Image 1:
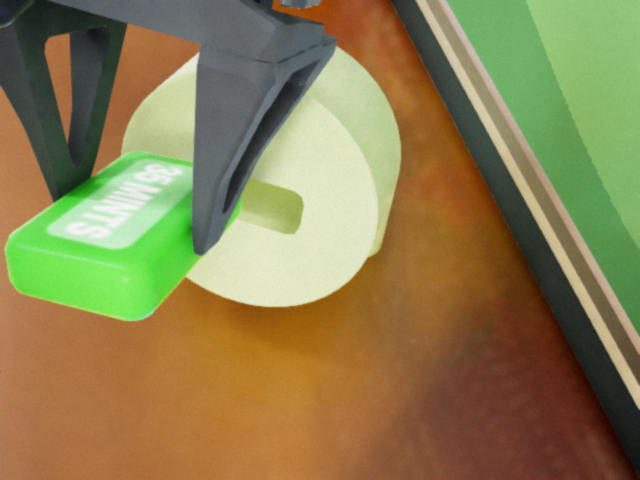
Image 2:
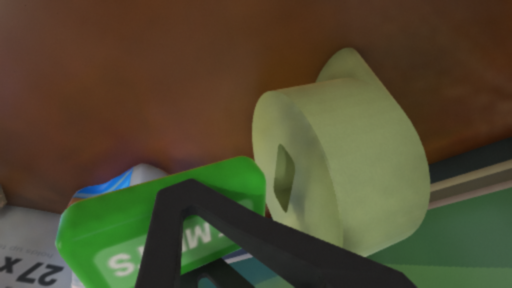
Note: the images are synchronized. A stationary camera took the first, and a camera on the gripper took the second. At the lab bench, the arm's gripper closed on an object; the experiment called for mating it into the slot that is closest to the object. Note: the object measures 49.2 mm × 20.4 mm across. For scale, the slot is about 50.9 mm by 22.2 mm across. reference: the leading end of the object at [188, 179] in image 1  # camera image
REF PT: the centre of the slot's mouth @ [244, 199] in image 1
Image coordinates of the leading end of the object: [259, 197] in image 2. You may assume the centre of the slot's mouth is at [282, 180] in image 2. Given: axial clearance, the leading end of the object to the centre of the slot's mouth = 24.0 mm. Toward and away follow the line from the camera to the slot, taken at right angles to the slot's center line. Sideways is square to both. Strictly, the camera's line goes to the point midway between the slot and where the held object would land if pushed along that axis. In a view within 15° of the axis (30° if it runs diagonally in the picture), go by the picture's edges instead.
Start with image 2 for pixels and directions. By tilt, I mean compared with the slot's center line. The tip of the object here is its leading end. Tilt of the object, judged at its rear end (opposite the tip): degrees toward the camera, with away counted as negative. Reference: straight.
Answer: 4.9°
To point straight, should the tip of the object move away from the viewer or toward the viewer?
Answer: toward
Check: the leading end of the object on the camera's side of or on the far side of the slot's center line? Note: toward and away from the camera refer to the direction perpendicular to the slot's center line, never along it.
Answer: Camera's side
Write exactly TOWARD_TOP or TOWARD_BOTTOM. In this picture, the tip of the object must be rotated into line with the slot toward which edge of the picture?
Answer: TOWARD_BOTTOM
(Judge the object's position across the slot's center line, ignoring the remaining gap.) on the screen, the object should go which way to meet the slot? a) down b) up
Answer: b
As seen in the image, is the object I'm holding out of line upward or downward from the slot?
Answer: downward
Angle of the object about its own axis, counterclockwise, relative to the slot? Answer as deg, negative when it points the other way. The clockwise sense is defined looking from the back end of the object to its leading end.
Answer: 7.3
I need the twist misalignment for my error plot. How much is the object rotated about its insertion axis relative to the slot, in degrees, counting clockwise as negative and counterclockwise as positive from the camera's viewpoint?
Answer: 7.3°
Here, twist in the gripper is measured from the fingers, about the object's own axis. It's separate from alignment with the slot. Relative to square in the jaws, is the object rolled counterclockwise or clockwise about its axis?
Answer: Counterclockwise
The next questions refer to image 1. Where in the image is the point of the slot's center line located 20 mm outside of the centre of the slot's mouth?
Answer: [227, 224]
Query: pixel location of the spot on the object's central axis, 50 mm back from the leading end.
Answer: [120, 239]
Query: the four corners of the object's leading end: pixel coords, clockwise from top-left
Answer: [137, 148], [240, 169], [239, 210], [139, 189]
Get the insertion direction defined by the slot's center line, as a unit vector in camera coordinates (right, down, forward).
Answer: [0.26, -0.54, 0.80]
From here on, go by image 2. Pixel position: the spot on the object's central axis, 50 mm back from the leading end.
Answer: [158, 233]
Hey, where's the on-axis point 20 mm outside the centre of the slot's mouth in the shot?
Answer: [254, 188]
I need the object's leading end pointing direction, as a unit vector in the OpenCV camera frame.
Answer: [0.90, -0.24, 0.38]
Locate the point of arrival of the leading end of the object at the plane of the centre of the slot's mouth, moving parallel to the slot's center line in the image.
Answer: [300, 184]
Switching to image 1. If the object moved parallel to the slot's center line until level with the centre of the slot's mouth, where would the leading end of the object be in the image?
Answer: [211, 152]
